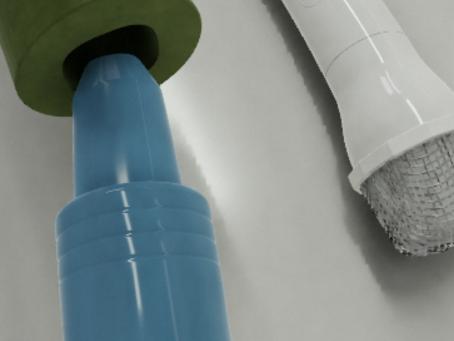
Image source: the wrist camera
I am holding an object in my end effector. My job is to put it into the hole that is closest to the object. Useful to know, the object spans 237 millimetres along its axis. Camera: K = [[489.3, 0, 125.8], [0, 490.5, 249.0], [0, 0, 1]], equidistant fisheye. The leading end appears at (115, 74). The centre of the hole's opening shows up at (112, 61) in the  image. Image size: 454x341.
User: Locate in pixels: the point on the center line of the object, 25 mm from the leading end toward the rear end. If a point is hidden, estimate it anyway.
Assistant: (126, 167)

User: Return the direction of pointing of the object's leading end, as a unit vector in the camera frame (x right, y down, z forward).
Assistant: [-0.11, -0.96, 0.28]

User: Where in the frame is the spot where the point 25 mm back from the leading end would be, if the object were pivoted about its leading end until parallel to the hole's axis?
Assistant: (155, 163)

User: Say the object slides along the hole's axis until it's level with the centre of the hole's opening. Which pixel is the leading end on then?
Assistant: (112, 67)

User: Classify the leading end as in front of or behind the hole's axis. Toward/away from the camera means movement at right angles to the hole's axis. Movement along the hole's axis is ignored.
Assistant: behind

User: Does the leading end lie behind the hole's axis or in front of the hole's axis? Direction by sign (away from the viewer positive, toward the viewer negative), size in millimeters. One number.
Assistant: 2.5

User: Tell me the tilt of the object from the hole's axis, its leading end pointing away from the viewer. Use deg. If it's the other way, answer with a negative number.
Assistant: 6.9

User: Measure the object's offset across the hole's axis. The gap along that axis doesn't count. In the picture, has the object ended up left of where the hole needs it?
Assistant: Yes

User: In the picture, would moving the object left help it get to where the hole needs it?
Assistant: No

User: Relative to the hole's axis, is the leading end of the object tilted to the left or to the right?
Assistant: right

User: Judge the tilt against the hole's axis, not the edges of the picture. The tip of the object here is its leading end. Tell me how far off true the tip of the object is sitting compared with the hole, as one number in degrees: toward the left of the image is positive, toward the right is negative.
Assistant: -14.1°
